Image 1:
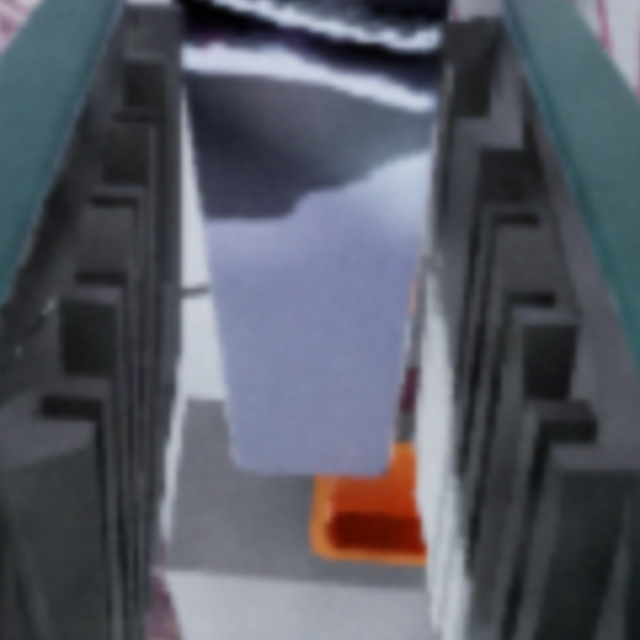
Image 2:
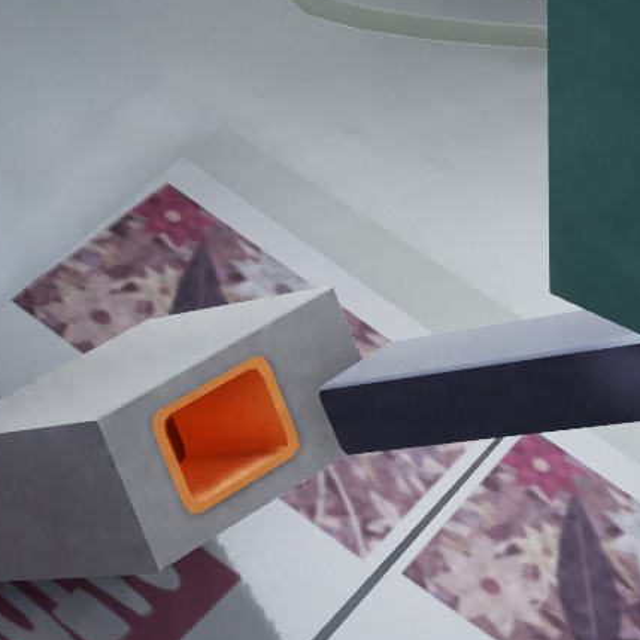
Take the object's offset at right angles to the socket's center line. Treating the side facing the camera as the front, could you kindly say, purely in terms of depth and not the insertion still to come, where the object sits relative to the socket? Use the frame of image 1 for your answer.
Behind it
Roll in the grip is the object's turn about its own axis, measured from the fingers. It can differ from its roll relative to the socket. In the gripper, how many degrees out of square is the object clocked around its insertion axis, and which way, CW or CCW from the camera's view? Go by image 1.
2° CW
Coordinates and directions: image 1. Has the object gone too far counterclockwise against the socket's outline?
Yes
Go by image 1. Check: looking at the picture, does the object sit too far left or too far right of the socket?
Too far left
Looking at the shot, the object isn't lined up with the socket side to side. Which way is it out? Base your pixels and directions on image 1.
Left
